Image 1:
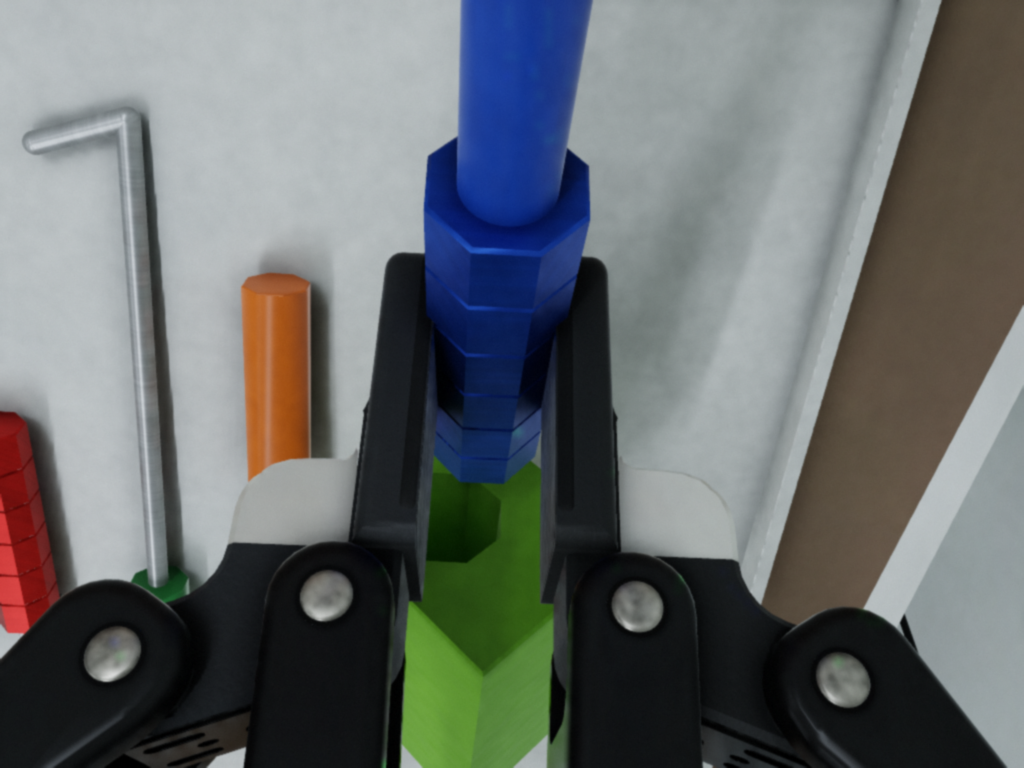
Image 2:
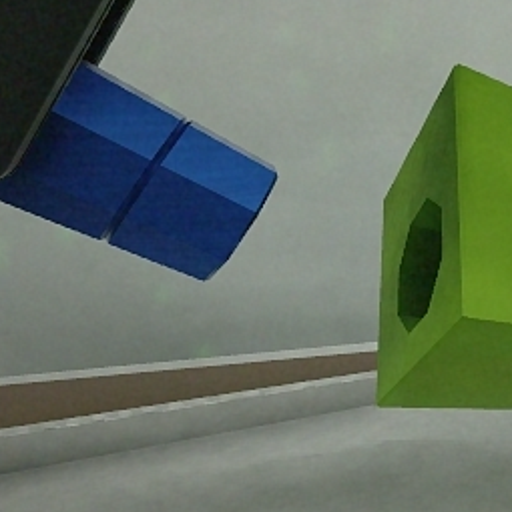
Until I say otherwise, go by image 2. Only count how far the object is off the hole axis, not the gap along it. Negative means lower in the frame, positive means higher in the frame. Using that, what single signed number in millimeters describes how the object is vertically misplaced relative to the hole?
+1 mm

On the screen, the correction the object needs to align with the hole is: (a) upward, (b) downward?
(b) downward

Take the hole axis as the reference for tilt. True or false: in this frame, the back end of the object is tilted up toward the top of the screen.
True

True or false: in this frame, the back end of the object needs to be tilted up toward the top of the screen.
False

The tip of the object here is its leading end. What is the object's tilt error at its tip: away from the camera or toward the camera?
The tip is off by 5° away from the camera.

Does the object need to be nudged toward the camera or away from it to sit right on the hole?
Toward it
